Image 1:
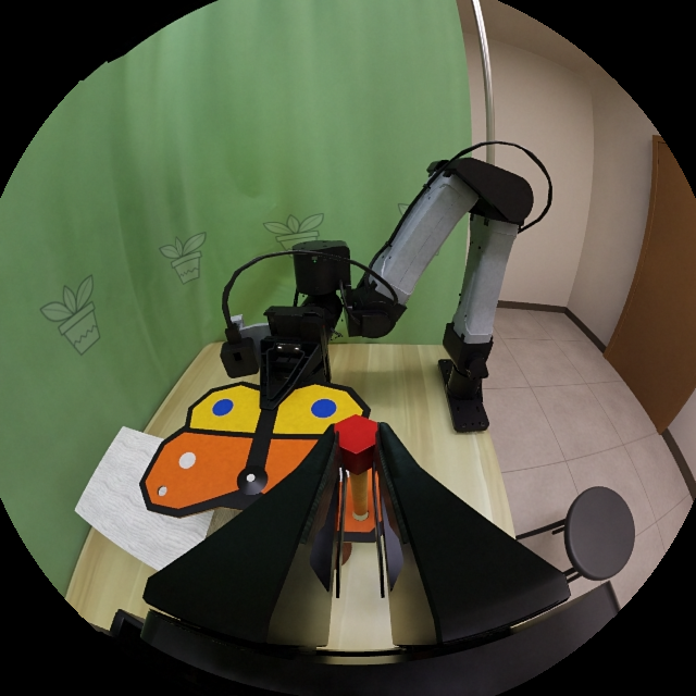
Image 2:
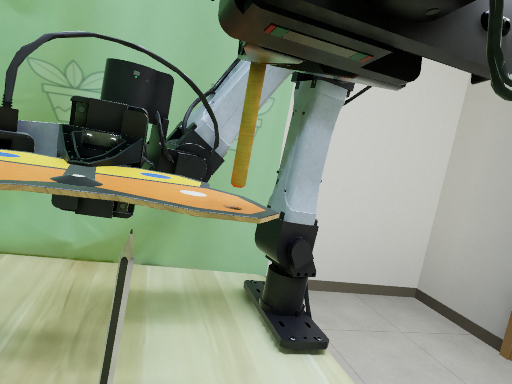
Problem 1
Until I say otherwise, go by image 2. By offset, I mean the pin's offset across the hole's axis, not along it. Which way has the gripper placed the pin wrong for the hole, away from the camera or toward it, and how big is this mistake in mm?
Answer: Toward the camera, 1.5 mm.
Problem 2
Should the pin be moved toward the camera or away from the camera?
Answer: away from the camera
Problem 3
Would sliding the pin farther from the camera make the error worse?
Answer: No
